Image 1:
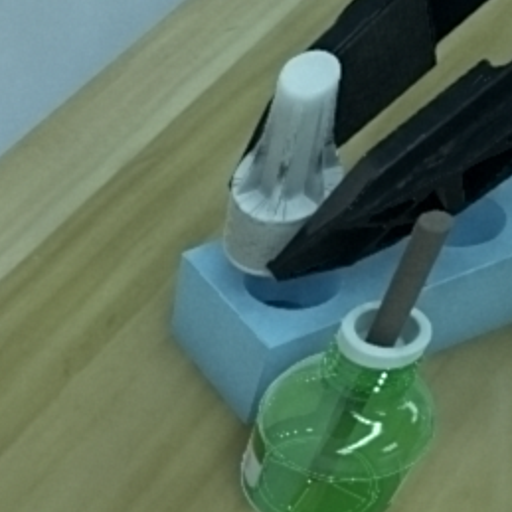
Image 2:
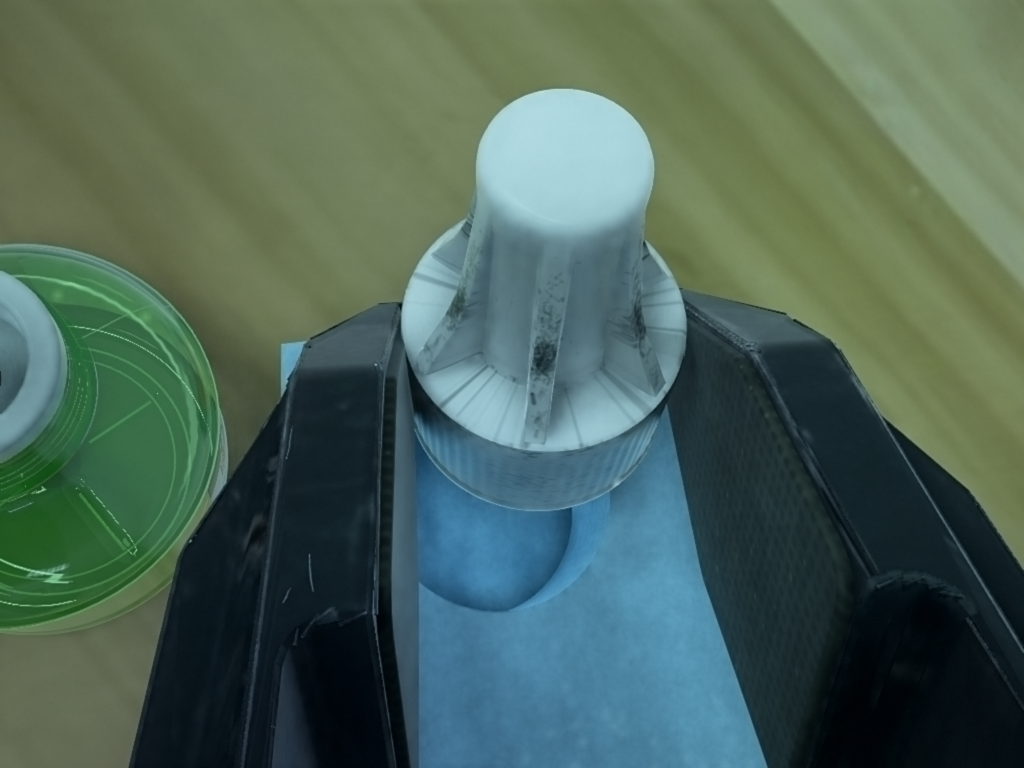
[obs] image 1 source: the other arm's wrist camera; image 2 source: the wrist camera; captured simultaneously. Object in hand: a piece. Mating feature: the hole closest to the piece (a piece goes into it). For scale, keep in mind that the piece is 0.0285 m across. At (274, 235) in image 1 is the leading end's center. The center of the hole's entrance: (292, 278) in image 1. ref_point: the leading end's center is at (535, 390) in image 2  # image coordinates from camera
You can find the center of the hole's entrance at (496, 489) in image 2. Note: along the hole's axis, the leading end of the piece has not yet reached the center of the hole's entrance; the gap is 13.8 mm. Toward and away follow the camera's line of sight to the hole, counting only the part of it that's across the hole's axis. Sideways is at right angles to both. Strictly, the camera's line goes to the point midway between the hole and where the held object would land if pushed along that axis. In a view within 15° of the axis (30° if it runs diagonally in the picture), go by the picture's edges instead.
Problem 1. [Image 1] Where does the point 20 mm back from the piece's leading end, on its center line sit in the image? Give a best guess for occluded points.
(289, 167)
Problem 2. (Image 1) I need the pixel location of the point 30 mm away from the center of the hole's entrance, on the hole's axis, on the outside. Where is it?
(326, 166)
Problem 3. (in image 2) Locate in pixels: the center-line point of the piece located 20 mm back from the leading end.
(546, 303)
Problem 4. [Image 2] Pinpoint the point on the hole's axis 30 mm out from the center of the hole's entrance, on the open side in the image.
(562, 436)
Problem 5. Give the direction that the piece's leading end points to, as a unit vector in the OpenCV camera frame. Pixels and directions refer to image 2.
[-0.03, 0.41, 0.91]
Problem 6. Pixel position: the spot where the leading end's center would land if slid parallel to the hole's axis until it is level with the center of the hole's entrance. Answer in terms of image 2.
(508, 418)
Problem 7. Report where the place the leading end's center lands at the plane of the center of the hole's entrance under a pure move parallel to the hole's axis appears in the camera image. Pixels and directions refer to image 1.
(261, 282)
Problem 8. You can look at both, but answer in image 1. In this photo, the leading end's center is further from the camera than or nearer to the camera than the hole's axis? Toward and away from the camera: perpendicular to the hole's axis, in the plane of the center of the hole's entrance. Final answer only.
nearer
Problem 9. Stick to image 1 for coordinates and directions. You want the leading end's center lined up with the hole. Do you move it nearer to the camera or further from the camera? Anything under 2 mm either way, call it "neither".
further
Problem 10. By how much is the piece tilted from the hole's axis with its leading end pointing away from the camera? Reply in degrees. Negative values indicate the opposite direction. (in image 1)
14
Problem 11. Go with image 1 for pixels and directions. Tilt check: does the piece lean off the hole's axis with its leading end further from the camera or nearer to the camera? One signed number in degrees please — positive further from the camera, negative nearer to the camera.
14
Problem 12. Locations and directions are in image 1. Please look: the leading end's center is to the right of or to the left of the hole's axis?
left
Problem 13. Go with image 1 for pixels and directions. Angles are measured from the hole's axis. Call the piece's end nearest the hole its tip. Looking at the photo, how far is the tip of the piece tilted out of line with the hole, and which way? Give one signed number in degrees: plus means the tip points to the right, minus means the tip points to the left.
2°
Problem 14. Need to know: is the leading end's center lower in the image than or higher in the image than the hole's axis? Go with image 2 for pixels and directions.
higher
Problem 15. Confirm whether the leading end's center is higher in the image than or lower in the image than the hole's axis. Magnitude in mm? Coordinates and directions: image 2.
9.1 mm higher
